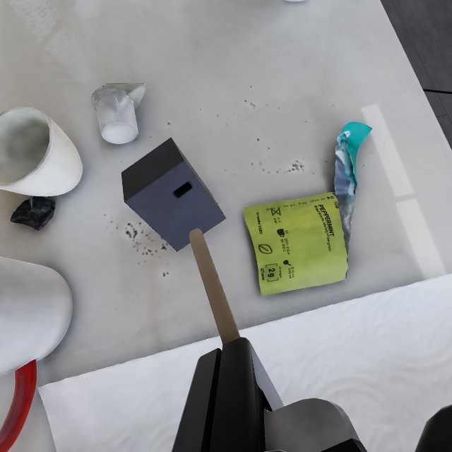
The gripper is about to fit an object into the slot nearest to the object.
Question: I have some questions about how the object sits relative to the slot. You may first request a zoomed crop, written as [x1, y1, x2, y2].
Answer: [130, 170, 270, 310]
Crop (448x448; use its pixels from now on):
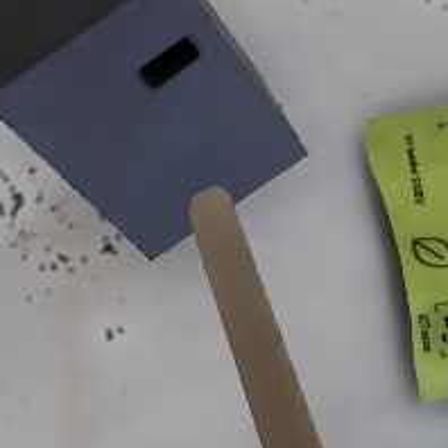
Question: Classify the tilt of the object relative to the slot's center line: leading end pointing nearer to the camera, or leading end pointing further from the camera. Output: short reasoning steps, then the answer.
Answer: If it were straight, the object would be seen about 39° from end-on
It's seen about 50° from end-on
Its back end leans 50 - 39 = 11° further from the camera, so its leading end points nearer to the camera
Final answer: Nearer
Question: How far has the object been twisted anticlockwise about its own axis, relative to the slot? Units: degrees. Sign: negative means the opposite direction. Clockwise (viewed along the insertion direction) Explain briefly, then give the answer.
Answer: Across its leading end, its midline runs from (187, 203) to (222, 182)
Matched to the slot, that would run from (187, 203) to (222, 182)
So it's rolled about 0°
Final answer: 0
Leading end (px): (204, 192)
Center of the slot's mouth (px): (170, 63)
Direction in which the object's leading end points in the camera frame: [-0.32, -0.71, 0.62]
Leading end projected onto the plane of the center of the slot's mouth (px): (152, 68)
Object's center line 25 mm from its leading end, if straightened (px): (264, 334)
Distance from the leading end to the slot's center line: 2.8 mm
